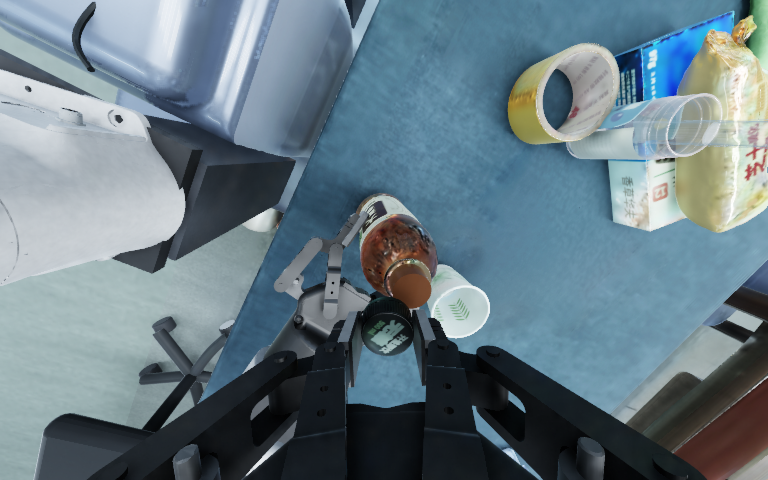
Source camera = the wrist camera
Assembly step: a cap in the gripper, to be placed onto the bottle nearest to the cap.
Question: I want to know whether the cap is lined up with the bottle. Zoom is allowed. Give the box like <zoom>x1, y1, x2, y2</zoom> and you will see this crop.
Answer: <zoom>310, 220, 480, 390</zoom>
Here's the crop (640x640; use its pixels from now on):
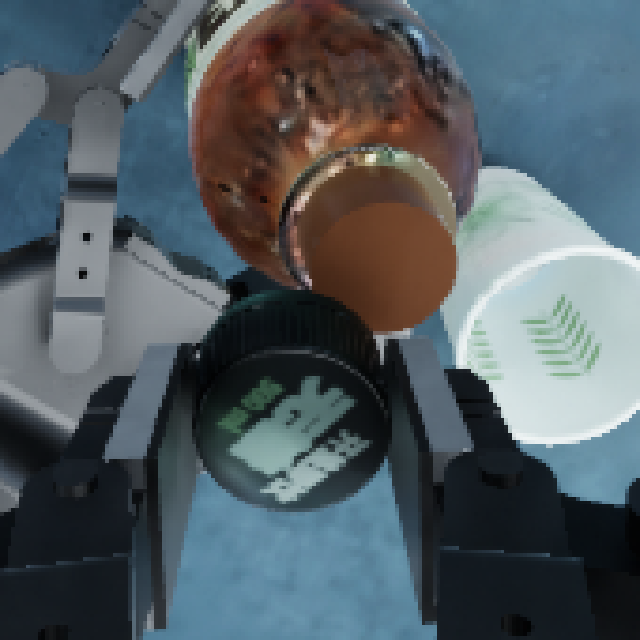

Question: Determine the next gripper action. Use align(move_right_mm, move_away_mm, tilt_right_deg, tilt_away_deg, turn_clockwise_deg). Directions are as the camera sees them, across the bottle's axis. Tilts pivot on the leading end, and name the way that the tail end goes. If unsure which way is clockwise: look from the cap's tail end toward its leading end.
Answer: align(19.4, -10.5, 5, 3, 0)

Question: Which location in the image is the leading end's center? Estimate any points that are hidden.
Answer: (289, 370)

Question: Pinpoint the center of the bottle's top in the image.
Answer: (384, 270)

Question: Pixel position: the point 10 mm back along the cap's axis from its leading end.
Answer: (289, 408)

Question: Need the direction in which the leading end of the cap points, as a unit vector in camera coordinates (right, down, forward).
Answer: [0.01, -0.29, 0.96]

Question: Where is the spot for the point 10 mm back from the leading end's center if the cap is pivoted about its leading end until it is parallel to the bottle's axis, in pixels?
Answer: (295, 409)

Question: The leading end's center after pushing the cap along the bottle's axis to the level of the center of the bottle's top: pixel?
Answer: (286, 349)

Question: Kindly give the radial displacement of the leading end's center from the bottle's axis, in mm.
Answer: 22
